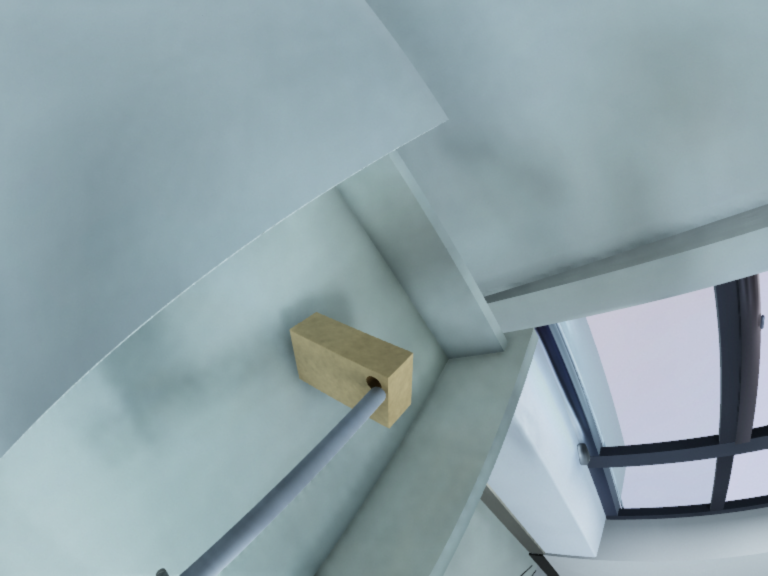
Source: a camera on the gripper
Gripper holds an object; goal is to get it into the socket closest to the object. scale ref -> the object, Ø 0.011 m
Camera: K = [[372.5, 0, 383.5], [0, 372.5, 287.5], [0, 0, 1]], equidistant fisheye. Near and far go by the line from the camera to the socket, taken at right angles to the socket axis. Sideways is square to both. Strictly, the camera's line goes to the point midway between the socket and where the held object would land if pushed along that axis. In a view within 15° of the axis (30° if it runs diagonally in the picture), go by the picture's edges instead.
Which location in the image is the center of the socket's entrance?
[373, 383]
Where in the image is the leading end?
[379, 392]
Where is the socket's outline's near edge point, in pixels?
[377, 379]
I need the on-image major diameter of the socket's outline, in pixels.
19
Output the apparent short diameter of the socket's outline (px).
11
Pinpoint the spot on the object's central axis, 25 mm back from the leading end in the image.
[358, 415]
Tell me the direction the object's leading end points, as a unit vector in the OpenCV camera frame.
[0.51, -0.38, 0.77]
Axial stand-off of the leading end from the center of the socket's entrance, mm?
1.7 mm
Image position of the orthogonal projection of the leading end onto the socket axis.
[372, 385]
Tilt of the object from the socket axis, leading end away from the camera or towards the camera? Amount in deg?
5.1 degrees away
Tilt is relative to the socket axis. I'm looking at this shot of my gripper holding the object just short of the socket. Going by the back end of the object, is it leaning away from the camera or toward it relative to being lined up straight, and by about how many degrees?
Toward the camera, 5.1°
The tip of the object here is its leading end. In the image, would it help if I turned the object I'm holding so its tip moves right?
Yes
